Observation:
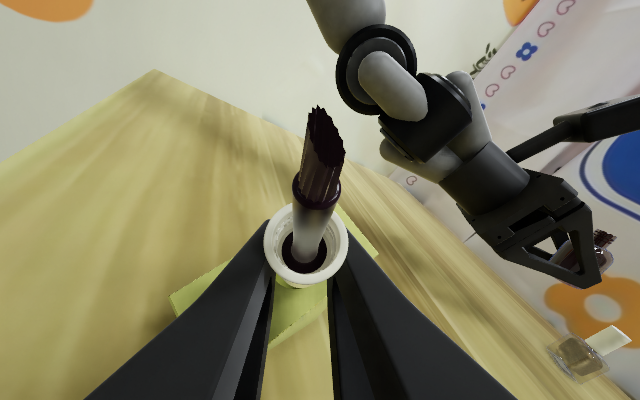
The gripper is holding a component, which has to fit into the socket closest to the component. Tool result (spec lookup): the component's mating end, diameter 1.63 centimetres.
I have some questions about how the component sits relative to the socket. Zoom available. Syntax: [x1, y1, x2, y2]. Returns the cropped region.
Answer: [190, 130, 410, 350]
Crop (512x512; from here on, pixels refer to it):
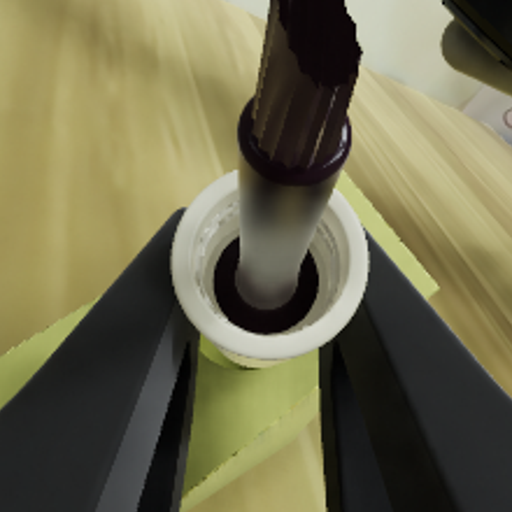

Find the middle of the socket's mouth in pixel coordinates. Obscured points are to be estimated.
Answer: (246, 306)

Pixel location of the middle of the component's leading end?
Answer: (259, 313)

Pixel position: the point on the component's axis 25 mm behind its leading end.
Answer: (265, 286)

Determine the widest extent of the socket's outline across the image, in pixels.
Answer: 121 px

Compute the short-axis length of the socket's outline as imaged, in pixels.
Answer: 119 px

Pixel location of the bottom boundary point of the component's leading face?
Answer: (256, 368)

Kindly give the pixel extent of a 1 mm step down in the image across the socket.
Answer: 5.9

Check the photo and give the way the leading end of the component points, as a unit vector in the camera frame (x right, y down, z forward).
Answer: [-0.10, 0.38, 0.92]

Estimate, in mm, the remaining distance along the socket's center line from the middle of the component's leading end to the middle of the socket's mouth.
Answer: Can't tell exactly when looking along the axis: probably 1 to 12 mm. A side view would settle it.

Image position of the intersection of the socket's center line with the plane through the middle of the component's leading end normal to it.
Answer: (249, 294)

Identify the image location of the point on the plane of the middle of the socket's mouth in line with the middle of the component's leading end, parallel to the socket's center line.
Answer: (255, 324)

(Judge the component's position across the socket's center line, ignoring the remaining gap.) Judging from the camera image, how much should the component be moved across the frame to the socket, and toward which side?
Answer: 1.6 mm toward the left

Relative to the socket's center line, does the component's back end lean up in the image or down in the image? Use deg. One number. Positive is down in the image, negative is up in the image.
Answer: 6

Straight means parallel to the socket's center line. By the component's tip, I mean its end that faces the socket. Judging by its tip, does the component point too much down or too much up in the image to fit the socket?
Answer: up

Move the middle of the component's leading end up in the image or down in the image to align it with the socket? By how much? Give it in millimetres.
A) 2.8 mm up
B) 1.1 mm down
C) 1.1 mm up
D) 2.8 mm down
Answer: A

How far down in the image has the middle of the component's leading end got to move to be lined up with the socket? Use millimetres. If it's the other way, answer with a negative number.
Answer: -2.8

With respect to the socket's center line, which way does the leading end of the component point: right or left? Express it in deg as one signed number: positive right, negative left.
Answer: 3

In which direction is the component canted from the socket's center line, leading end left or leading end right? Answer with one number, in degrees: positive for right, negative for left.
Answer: 3
